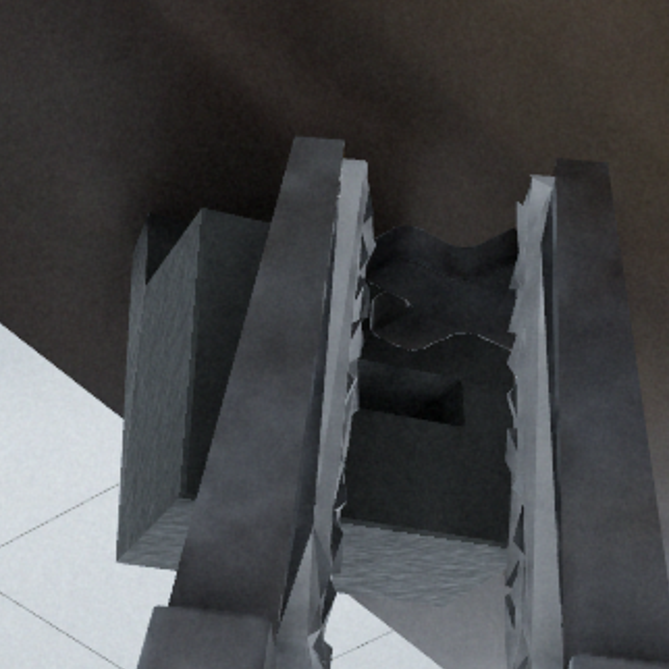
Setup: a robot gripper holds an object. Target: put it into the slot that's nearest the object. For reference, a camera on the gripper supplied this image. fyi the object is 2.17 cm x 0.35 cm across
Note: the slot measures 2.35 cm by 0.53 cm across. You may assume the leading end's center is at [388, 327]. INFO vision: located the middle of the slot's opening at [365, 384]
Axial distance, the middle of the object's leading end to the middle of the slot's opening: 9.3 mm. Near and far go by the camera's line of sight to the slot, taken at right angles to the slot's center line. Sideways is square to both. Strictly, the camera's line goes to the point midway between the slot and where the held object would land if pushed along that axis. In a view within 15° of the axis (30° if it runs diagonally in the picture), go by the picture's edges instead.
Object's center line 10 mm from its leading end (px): [458, 293]
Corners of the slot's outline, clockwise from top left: [262, 339], [461, 379], [465, 427], [261, 389]
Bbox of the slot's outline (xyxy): [261, 339, 465, 427]
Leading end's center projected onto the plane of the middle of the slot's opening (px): [349, 364]
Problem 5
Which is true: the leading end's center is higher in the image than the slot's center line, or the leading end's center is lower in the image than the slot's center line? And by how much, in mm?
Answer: 2.5 mm higher
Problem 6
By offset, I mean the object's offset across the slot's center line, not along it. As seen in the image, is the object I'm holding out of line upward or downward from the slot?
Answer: upward
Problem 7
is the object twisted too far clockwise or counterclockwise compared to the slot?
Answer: clockwise
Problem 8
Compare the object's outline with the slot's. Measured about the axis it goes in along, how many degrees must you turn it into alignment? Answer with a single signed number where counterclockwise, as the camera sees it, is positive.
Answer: +3 degrees
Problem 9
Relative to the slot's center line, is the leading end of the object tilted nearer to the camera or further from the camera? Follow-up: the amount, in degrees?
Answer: 9° nearer
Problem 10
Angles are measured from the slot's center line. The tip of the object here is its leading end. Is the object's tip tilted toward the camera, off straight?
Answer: Yes.
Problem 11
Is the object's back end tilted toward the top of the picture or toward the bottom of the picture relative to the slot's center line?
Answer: Down
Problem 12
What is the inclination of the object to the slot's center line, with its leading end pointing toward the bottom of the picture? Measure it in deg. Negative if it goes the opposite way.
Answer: -13
